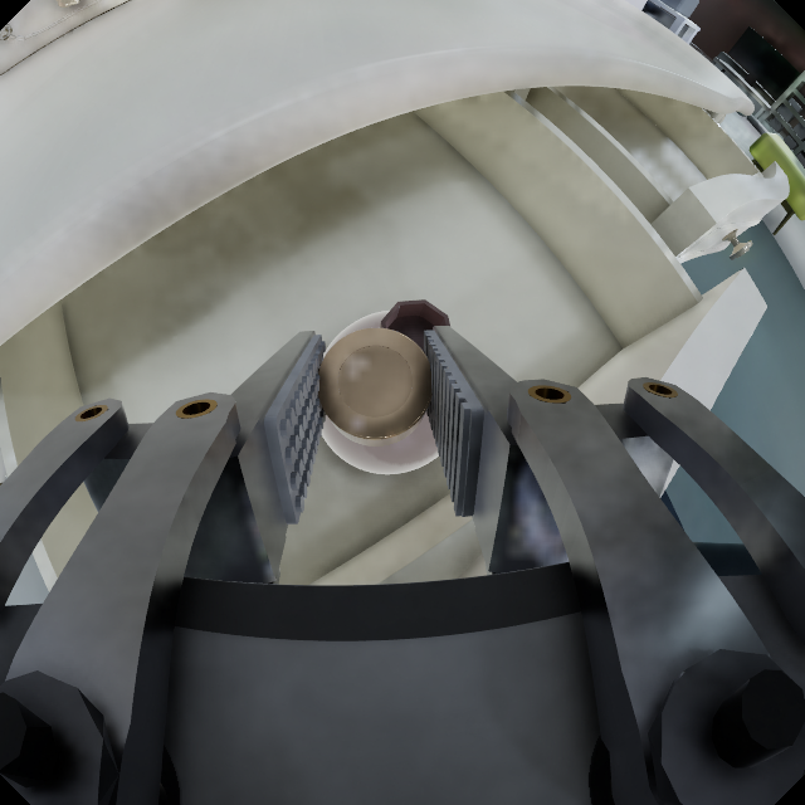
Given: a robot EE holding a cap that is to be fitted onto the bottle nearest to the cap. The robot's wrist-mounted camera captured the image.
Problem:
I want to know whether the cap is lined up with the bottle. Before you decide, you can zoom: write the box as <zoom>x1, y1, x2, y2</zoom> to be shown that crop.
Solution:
<zoom>220, 200, 540, 520</zoom>
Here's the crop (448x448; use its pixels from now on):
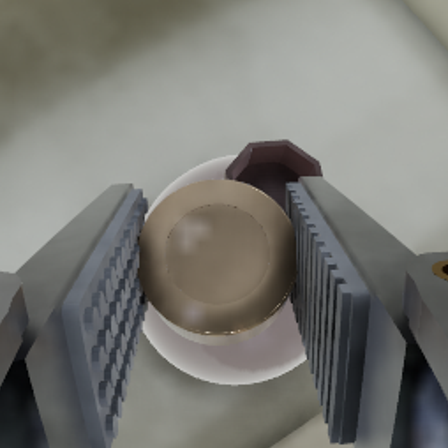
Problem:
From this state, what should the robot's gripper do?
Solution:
Tilt the cap's top 5 deg right, pivoting on its bottom. Shift the cap 4.9 mm right and 25.5 mm away from the camera. Then push it straight on.
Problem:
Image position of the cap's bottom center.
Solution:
x=219, y=273
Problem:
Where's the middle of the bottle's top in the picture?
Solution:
x=276, y=183
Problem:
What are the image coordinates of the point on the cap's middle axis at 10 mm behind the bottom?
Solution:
x=217, y=260
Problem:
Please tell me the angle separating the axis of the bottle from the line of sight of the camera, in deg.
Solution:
26 deg
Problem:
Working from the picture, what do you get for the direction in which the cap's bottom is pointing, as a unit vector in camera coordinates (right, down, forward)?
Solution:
[-0.04, 0.23, 0.97]
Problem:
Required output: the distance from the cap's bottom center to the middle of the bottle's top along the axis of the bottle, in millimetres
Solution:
4.4 mm
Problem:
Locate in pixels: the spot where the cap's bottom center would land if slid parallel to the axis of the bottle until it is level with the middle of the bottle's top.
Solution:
x=217, y=279
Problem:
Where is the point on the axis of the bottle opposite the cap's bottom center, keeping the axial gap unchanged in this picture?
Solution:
x=280, y=175
